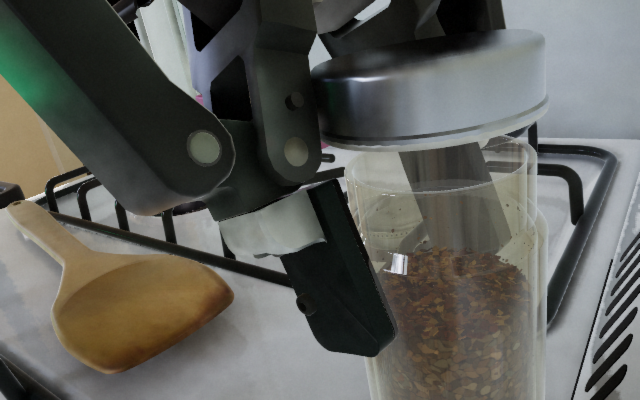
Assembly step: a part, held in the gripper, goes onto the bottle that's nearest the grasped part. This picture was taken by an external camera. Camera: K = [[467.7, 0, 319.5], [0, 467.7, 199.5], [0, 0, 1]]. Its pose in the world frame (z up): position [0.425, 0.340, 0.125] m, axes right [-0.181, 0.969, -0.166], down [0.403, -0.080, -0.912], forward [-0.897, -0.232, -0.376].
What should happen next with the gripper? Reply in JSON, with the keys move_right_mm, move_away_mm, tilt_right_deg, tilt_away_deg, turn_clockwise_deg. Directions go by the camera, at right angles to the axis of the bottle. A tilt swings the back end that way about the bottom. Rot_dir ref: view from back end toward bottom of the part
{"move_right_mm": 1.3, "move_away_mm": -1.6, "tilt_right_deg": 1, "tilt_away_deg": -1, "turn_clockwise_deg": 0}
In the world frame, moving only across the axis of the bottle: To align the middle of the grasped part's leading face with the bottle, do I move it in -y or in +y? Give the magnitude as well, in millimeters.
+y, 1.3 mm
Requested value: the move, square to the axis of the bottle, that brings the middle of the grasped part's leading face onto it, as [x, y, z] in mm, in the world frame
[1.6, 1.3, 0.0]
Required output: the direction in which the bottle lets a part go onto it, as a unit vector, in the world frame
[0.00, 0.00, -1.00]
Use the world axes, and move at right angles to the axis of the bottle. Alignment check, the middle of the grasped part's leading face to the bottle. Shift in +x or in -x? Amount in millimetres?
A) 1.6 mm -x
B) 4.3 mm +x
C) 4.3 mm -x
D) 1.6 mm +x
D
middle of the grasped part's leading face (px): (425, 117)
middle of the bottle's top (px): (435, 157)
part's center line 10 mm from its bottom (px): (421, 68)
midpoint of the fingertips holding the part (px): (427, 299)
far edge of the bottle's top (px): (432, 132)
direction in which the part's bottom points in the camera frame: [0.17, 0.92, 0.36]
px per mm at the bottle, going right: 4.9
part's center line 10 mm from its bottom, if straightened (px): (421, 68)
